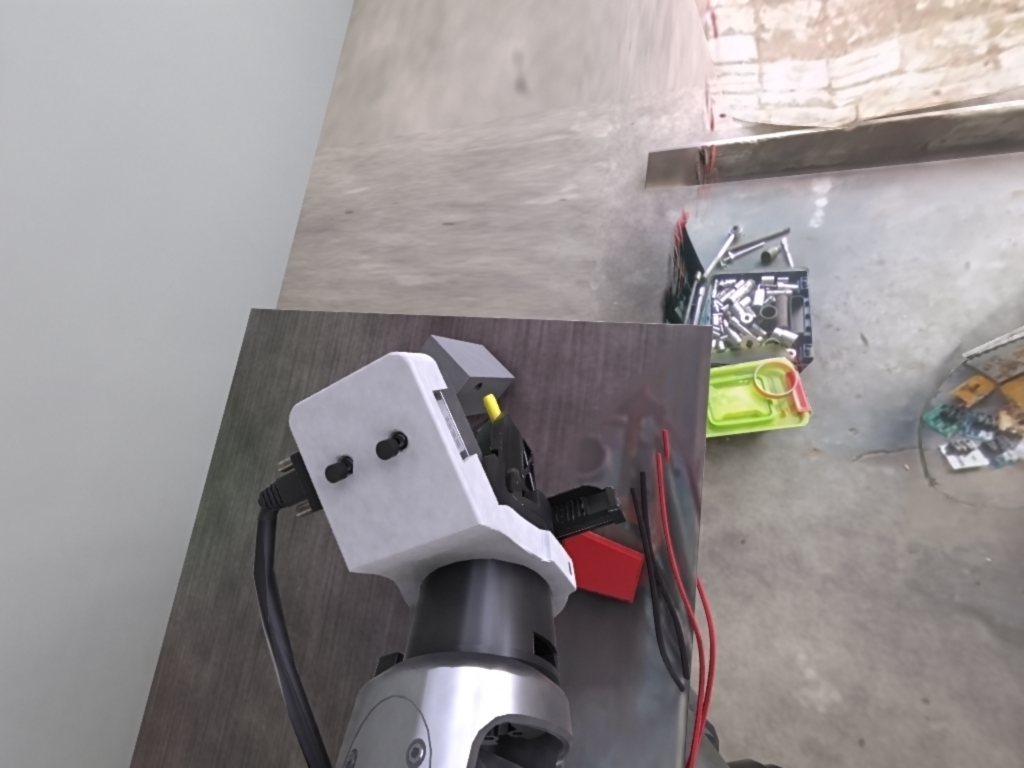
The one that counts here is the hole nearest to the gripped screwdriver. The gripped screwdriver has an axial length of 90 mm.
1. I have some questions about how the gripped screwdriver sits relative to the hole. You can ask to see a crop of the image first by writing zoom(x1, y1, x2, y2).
zoom(430, 340, 530, 440)
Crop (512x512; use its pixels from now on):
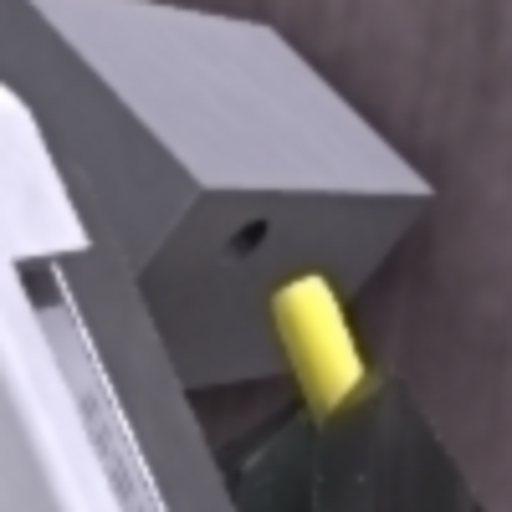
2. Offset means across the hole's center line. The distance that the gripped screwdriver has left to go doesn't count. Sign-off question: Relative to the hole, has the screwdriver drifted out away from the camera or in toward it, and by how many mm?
In toward the camera, 11.6 mm
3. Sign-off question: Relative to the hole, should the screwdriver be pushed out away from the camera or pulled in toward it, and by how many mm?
Out away from the camera, 11.6 mm
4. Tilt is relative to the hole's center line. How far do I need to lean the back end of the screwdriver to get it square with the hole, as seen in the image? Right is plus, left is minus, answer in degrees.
21.3°
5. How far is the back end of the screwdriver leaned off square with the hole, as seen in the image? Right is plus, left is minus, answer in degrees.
-21.3°
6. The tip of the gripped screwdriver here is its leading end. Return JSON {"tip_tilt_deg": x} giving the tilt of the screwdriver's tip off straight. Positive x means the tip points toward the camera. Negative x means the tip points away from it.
{"tip_tilt_deg": 9.7}
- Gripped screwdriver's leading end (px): (296, 287)
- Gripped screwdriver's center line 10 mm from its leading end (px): (323, 356)
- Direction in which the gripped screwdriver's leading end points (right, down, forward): [-0.37, -0.91, 0.18]
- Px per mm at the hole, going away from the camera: 2.7
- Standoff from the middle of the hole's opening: 14.9 mm
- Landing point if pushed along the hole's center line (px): (226, 213)
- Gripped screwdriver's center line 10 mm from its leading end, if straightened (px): (344, 339)
